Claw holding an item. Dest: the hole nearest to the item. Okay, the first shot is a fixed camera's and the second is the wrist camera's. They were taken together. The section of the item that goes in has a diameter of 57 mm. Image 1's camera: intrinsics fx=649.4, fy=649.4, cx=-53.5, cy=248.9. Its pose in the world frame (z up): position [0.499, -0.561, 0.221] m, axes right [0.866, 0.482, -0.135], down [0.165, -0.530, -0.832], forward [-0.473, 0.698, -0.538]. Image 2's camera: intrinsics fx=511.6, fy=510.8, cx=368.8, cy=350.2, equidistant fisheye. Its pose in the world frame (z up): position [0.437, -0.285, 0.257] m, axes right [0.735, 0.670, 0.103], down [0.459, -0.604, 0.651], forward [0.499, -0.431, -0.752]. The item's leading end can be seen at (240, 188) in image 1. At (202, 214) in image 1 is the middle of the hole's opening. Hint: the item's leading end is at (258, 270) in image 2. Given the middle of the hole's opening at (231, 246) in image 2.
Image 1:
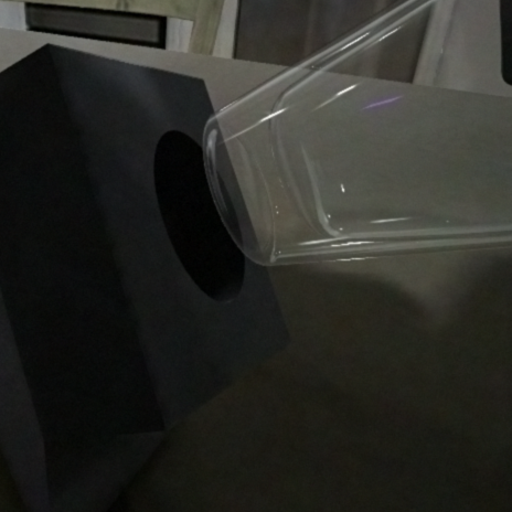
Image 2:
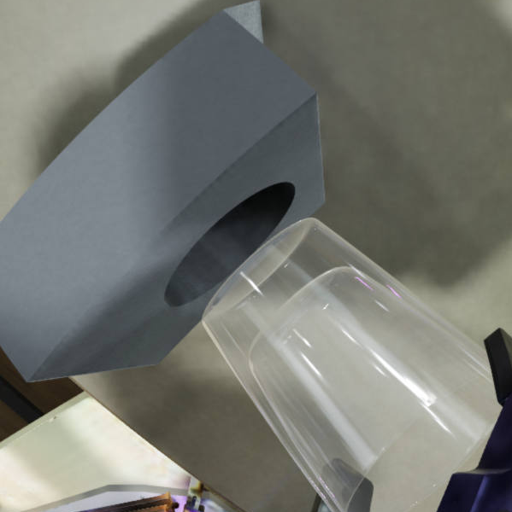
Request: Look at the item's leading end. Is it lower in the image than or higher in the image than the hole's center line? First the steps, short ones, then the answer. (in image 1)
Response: Leading end at (240, 188), hole at (202, 214)
Gap along the axis ≈ 13.4 mm
Pushed straight in, it lands at (199, 202)
Its miss has a component of 12.4 px up in the image
Scale that way ≈ 3.06 px/mm
Offset = 12.4 / 3.06 = 4.1 mm
Final answer: higher

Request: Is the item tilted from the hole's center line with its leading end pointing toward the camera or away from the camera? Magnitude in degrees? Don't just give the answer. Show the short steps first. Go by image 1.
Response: If it were straight, the item would be seen about 72° from end-on
It's seen about 71° from end-on
Its rear end leans 72 - 71 = 1° toward the camera, so its leading end points away from the camera
Final answer: away, 1°

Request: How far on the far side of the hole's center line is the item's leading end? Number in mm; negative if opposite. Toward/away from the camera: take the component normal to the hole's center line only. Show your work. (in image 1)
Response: Image 1: leading end at (240, 188), hole at (202, 214)
Image 2: leading end at (258, 270), hole at (231, 246)
Let g be the gap along the axis, d the offset away from image 1's camera, and s the offset downward in image 1
s ≈ -4.1 mm
In image 1 it looks 13.0 mm out along the axis: 0.93 g + 0.37 d = 13.0
In image 2 it looks 1.0 mm across the axis (right is positive): 1.0 d + 0.1 s = 1.0
Solving: g = 13.4 mm, d = 1.4 mm
Final answer: 1.4

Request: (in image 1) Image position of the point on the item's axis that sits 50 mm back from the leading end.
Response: (429, 127)

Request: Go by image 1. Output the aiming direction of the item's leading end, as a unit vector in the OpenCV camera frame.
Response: [-0.68, 0.26, 0.69]

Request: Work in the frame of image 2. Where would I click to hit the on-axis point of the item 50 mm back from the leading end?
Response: (362, 381)

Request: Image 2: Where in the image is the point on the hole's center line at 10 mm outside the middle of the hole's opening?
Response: (250, 266)

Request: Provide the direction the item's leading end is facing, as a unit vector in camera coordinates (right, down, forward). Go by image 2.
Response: [-0.68, -0.73, -0.07]

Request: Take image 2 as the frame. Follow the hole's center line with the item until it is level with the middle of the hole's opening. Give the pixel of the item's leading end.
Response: (231, 241)
